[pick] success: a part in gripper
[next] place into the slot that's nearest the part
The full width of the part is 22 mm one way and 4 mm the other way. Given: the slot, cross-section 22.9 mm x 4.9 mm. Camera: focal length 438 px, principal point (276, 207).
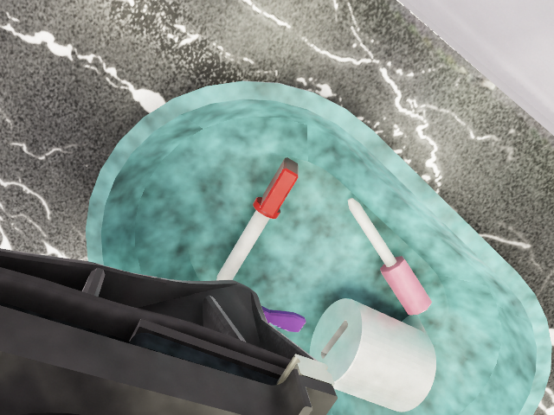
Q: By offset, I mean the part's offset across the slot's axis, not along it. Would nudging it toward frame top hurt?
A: No

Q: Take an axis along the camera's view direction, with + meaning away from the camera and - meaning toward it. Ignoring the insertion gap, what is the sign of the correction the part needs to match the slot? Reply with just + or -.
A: +

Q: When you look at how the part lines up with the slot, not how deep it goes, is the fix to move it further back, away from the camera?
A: Yes
